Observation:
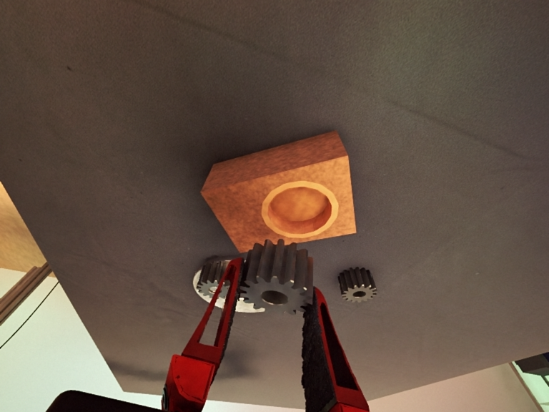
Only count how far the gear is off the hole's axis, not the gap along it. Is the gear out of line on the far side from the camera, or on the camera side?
On the far side from the camera, 7 mm.

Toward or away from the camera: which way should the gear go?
Toward the camera

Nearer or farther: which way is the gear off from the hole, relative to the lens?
Farther

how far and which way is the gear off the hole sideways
14 mm left

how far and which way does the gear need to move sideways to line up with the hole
14 mm right

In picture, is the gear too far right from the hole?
No

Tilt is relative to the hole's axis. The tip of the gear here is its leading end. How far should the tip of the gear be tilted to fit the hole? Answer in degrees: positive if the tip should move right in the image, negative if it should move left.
-7°

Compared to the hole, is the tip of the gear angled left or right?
Right.
